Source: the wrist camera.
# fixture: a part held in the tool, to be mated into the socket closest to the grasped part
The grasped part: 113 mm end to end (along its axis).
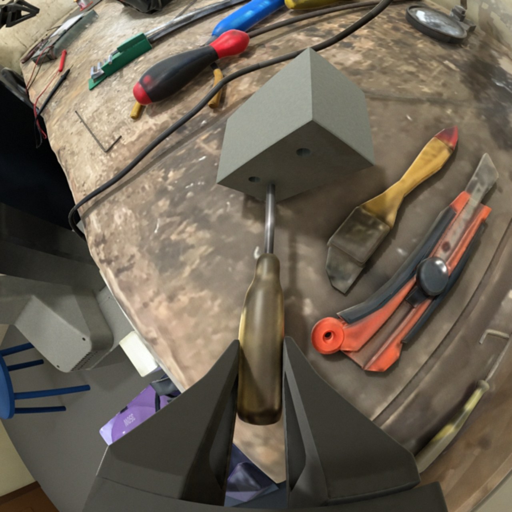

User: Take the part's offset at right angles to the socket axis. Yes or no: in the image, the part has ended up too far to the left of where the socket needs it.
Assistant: No
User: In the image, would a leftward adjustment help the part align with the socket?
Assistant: Yes
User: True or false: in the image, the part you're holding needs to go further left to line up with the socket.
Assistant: True
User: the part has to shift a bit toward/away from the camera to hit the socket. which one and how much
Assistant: toward, 2.4 mm
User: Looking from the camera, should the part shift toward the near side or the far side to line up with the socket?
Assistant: Near side
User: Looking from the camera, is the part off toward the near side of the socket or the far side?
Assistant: Far side
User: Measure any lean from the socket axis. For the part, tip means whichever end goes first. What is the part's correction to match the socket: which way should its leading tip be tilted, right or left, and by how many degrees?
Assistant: Right, 3 degrees
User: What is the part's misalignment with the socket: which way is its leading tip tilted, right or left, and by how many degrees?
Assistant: Left, 3 degrees
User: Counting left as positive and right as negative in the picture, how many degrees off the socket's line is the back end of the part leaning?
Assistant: -3°
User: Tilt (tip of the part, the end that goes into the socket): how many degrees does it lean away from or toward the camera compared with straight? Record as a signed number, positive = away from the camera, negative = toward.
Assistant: 6°
